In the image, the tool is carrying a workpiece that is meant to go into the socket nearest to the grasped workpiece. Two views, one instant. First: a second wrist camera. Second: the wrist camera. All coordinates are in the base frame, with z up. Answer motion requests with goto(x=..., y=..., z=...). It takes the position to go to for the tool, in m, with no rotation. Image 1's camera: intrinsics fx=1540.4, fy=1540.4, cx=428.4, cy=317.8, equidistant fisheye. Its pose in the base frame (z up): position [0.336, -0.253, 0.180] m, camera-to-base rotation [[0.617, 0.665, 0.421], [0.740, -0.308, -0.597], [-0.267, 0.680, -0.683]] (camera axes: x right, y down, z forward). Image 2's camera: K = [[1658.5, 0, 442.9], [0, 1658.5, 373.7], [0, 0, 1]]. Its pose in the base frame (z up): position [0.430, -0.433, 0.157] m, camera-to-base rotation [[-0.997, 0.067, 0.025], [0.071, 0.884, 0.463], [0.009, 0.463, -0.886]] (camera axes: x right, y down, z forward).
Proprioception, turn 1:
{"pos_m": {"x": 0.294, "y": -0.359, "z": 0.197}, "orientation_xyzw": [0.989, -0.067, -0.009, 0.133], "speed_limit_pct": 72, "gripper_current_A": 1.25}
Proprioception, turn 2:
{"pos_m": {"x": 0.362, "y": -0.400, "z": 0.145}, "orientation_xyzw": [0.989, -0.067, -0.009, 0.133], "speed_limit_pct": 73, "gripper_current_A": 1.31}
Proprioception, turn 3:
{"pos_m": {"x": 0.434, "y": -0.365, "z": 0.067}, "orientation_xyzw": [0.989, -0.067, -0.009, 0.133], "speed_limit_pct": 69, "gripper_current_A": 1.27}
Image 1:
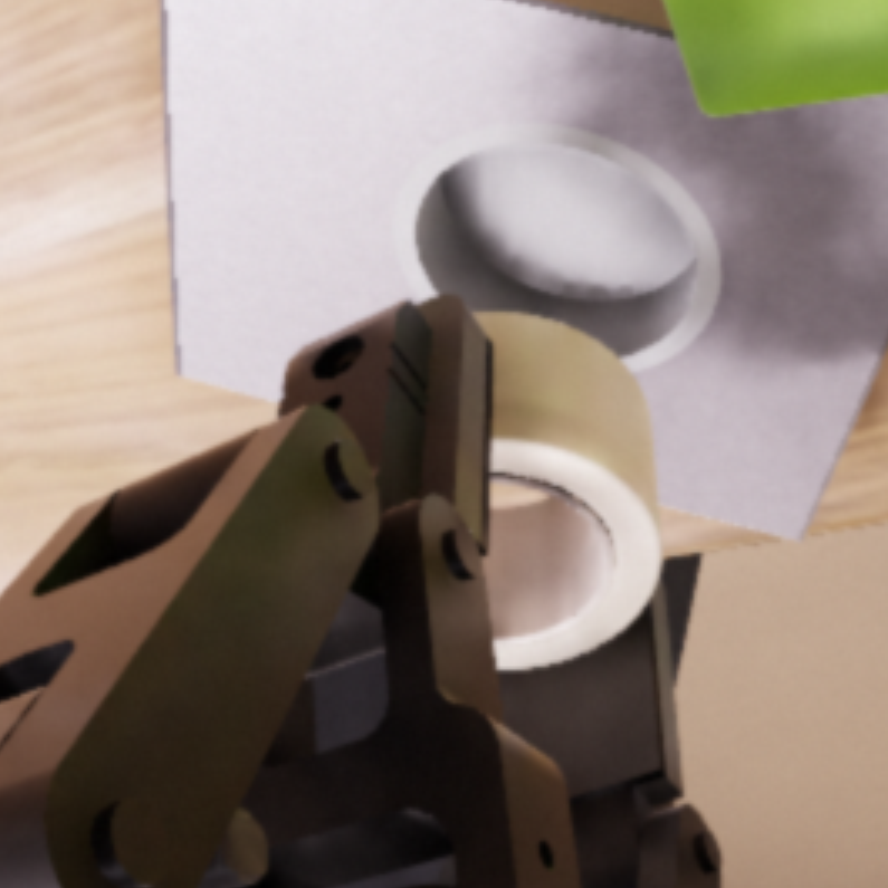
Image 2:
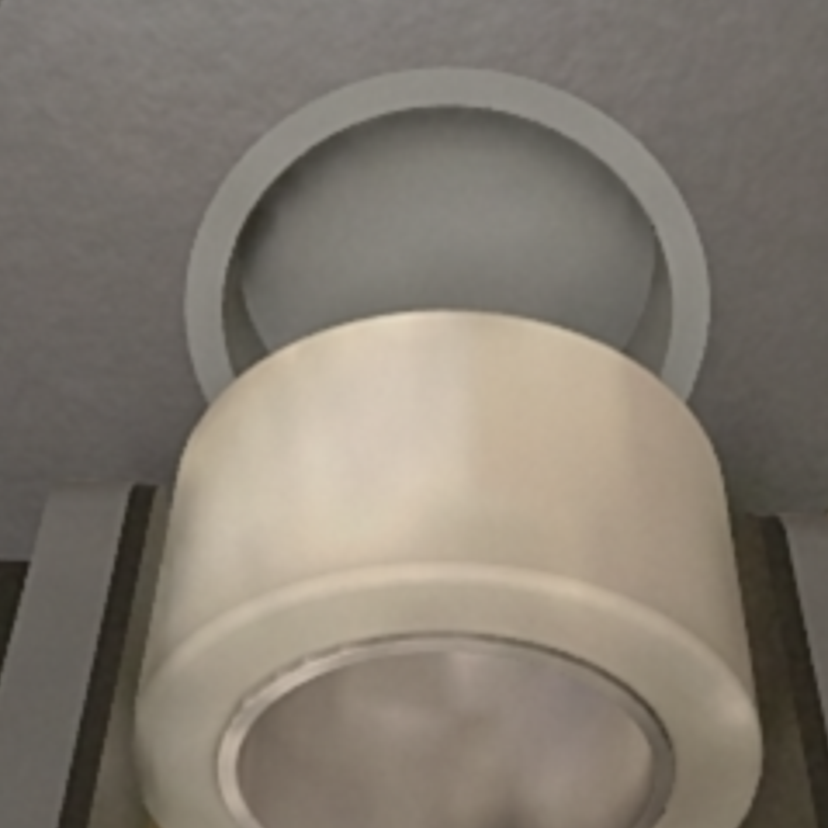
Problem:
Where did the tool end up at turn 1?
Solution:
{"x": 0.294, "y": -0.359, "z": 0.197}

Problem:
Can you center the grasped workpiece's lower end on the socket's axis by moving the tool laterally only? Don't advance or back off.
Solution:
goto(x=0.434, y=-0.364, z=0.067)
